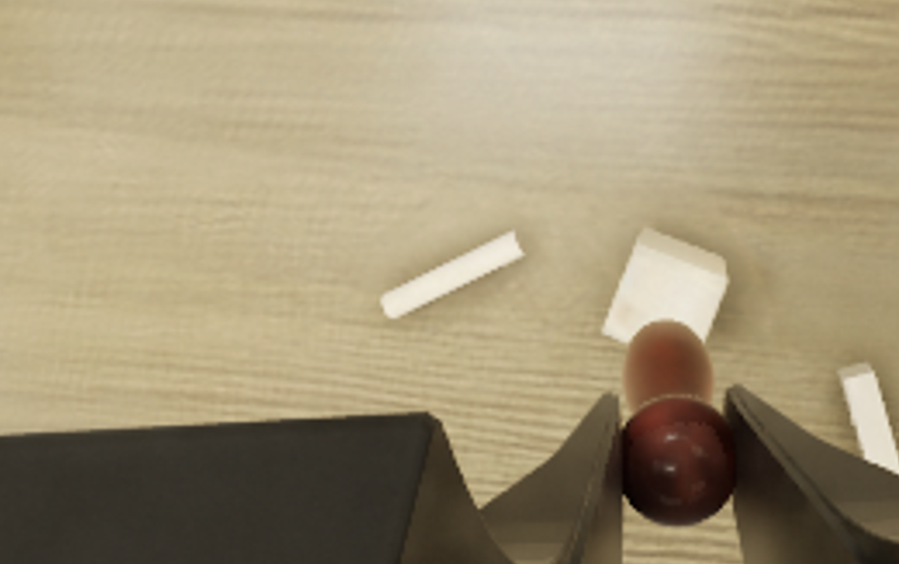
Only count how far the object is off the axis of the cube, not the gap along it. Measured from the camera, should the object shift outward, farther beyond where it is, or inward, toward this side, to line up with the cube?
Outward
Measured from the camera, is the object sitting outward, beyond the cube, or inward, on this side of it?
Inward
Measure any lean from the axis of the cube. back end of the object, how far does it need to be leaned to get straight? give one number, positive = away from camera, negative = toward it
+6°
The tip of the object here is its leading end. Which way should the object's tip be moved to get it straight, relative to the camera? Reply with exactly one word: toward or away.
toward
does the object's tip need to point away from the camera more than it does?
no
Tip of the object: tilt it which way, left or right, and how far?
3° to the right
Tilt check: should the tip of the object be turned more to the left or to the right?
right
